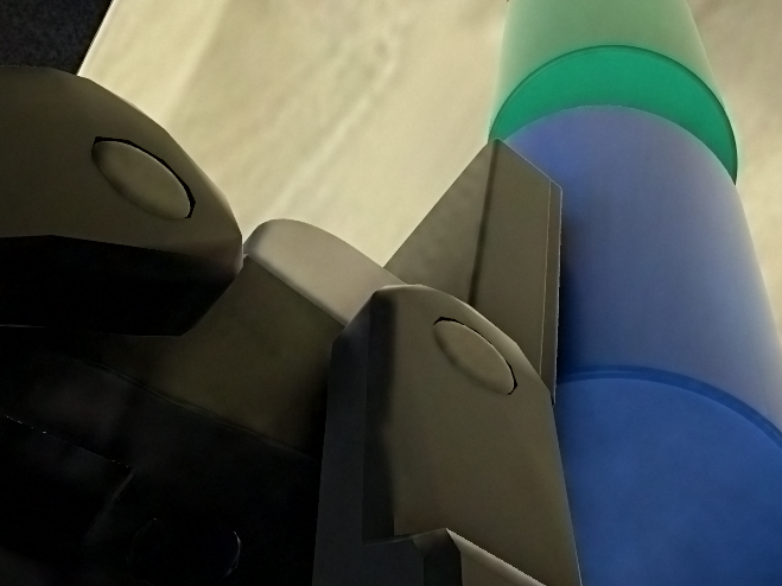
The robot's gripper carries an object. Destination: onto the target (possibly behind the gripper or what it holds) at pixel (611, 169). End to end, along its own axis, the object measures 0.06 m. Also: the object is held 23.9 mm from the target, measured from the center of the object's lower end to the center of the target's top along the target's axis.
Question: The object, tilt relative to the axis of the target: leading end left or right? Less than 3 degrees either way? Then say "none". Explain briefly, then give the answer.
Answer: Leading end at (601, 242)
50 mm back along its center line: (609, 495)
If it were straight, that would be at (616, 496)
The difference has a component of 7.0 px left
At about 13.98 px/mm, that's 7.0 / 13.98 = 0.5 mm
Its rear end leans asin(0.5 / 50) = 1° that way, so its leading end points right
=> none
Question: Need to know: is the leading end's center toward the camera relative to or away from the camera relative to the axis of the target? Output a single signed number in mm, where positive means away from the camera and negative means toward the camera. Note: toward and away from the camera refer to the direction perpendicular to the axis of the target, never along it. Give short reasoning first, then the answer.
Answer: Leading end at (601, 242), target at (611, 169)
Gap along the axis ≈ 23.9 mm
Pushed straight on, it lands at (596, 167)
Its miss has a component of 3.8 px toward the camera
Scale that way ≈ 8.17 px/mm
Offset = 3.8 / 8.17 = 0.5 mm
=> -0.5
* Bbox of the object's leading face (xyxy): [457, 103, 745, 372]
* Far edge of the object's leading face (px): (611, 372)
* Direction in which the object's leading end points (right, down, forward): [0.04, -0.34, 0.94]
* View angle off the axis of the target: 19 degrees
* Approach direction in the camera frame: [0.03, -0.34, 0.94]
